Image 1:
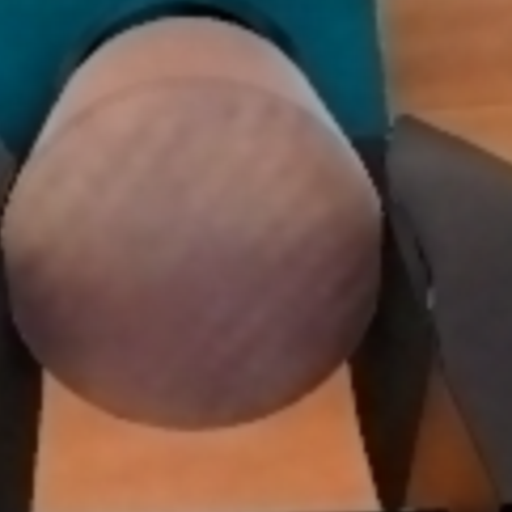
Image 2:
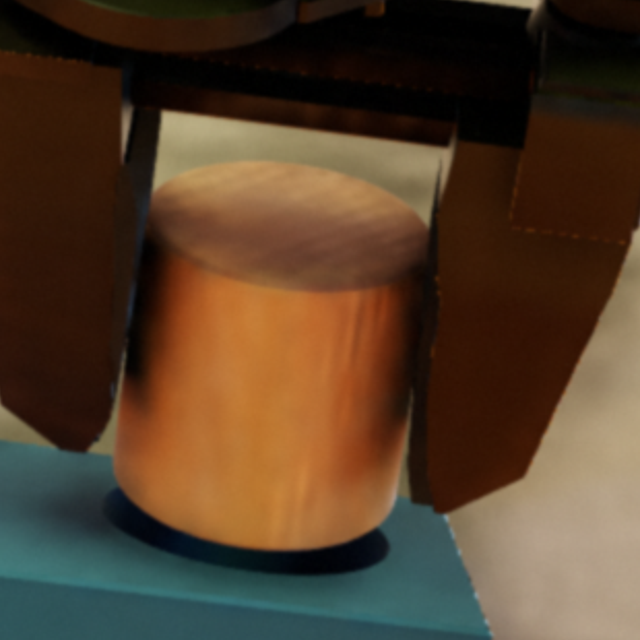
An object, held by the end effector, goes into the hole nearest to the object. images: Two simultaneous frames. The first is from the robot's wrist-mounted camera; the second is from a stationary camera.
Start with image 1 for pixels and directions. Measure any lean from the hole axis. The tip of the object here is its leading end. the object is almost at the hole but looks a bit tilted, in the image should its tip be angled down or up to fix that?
its tip should be angled down.
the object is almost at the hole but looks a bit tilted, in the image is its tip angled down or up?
its tip is angled up.
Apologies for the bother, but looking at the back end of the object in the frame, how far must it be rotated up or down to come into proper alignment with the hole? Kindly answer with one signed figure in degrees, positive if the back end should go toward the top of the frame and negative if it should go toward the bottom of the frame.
+12°
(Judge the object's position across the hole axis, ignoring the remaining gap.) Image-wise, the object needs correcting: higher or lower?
Higher
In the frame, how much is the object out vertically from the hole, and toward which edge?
3 mm, toward the bottom edge
